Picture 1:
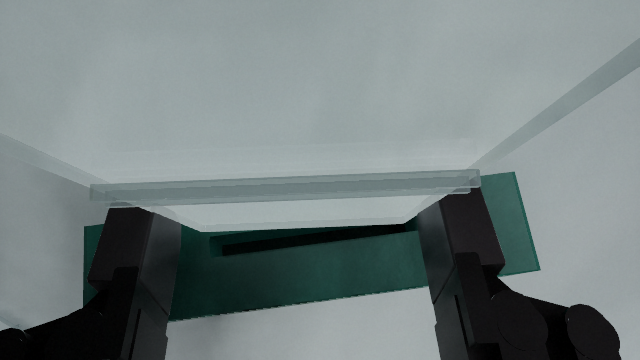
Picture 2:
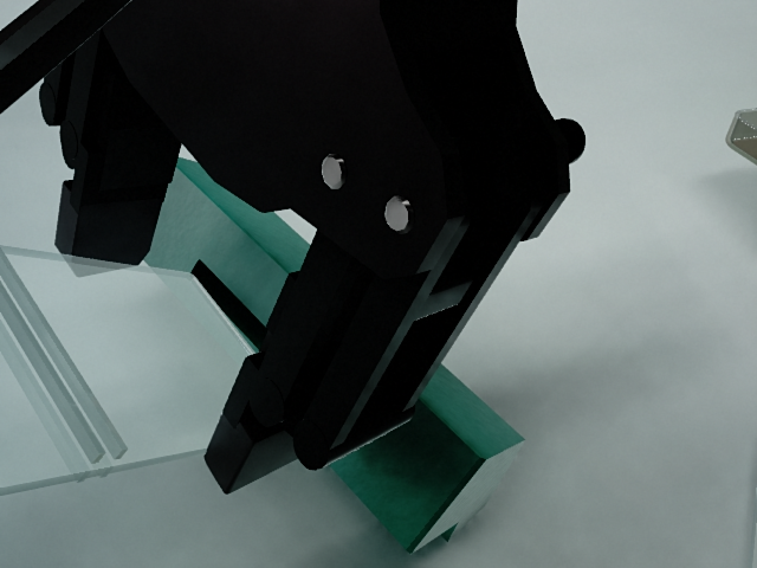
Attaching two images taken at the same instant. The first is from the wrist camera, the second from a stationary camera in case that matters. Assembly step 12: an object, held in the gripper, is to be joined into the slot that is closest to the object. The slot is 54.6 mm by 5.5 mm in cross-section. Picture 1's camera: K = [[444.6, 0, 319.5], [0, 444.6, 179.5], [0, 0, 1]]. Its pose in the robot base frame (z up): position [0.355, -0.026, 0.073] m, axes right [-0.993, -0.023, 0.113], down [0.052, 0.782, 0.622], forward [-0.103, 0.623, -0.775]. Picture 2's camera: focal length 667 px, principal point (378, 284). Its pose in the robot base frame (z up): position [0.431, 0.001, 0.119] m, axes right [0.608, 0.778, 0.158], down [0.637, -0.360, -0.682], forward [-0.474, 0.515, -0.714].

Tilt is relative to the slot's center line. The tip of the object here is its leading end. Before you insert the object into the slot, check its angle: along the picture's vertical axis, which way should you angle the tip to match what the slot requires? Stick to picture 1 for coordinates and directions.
Down
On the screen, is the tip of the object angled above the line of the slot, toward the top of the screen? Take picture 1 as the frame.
Yes
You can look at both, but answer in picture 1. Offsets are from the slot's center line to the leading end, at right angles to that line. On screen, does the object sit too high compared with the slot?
Yes
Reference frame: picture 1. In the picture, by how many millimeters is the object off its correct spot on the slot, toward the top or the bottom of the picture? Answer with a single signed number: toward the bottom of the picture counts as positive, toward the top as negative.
-1.5 mm
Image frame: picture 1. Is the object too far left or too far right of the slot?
left
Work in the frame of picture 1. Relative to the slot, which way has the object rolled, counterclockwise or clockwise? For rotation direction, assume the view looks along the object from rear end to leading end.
clockwise
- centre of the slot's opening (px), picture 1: (314, 233)
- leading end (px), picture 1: (302, 224)
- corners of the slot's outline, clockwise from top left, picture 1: (208, 236), (415, 209), (419, 230), (210, 257)
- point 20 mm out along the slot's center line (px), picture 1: (313, 218)
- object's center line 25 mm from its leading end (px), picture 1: (297, 209)
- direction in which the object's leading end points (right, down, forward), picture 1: [0.00, 0.22, 0.98]
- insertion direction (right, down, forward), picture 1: [-0.01, 0.28, 0.96]
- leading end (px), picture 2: (248, 348)
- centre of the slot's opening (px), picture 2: (258, 334)
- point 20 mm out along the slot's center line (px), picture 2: (197, 335)
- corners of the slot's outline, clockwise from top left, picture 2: (198, 258), (338, 402), (325, 421), (188, 275)
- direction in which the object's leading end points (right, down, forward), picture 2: [0.45, 0.09, 0.89]
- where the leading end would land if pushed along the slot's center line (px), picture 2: (260, 347)
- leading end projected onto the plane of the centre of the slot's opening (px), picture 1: (303, 227)
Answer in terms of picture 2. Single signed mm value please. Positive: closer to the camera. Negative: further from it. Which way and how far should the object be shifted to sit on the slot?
-0.8
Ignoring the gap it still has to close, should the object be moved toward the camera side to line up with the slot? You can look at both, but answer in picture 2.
No
